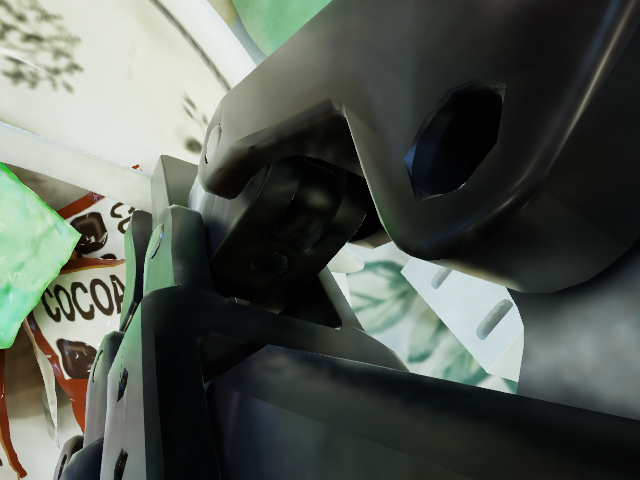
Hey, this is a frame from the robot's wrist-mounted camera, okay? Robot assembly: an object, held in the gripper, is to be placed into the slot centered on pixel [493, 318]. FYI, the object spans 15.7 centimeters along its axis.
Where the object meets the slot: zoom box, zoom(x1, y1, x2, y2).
zoom(320, 200, 580, 460)
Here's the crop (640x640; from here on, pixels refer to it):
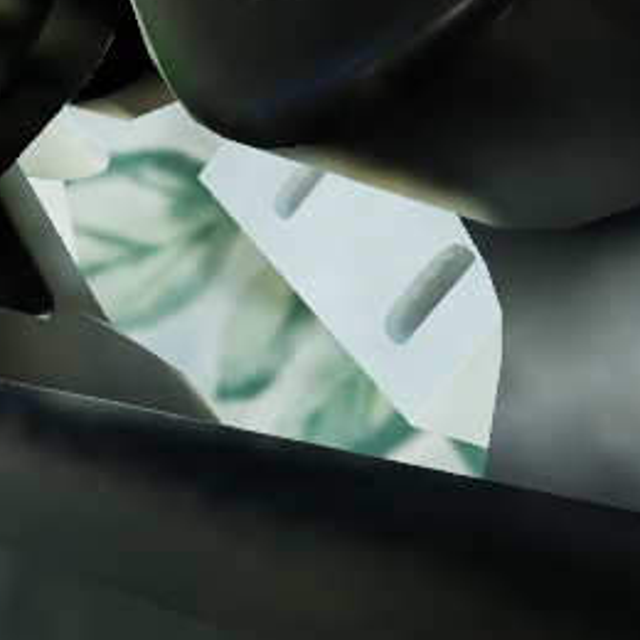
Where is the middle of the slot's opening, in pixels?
(426, 291)
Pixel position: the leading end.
(105, 166)
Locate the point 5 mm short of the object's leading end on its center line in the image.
(65, 152)
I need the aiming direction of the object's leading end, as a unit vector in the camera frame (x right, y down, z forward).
[0.88, 0.32, 0.35]
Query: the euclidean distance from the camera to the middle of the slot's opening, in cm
16.7 cm
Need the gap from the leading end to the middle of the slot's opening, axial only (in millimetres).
48
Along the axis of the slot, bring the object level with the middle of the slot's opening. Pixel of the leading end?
(367, 271)
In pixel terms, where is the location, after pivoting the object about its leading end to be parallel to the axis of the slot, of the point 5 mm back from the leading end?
(72, 152)
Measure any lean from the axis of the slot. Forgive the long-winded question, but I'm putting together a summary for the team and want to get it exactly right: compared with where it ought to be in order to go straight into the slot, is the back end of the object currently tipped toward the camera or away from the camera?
Away
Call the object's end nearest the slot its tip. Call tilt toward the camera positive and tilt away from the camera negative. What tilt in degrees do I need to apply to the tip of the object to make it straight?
-15°
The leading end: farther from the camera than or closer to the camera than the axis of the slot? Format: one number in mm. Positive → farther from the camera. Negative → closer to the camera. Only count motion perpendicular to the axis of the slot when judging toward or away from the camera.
9
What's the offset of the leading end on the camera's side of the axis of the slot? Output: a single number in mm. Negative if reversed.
-9
